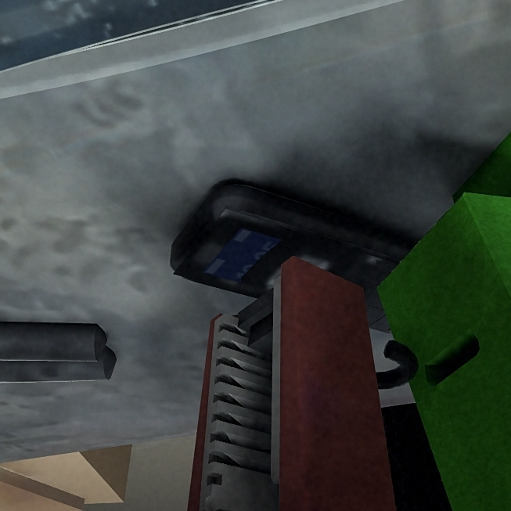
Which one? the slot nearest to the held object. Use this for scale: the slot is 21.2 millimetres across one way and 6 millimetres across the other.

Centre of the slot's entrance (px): (450, 359)
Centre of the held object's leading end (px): (406, 380)
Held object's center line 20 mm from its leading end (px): (342, 349)
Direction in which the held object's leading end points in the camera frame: [0.79, 0.45, 0.43]
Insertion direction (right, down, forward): [0.89, 0.05, 0.45]
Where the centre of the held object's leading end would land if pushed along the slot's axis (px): (429, 378)

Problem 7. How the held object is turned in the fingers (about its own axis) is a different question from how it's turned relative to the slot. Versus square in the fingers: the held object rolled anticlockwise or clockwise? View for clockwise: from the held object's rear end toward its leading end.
Clockwise

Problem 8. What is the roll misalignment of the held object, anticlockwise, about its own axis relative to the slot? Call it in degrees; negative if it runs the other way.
-4

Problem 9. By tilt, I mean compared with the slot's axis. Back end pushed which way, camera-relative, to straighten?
Away from the camera.

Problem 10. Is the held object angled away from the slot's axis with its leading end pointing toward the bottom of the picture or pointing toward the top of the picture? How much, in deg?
22° down

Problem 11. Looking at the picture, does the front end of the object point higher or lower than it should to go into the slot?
lower

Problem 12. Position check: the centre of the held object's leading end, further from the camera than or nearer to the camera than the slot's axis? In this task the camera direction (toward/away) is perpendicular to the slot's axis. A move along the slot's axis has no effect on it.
Further
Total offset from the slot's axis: 9.5 mm
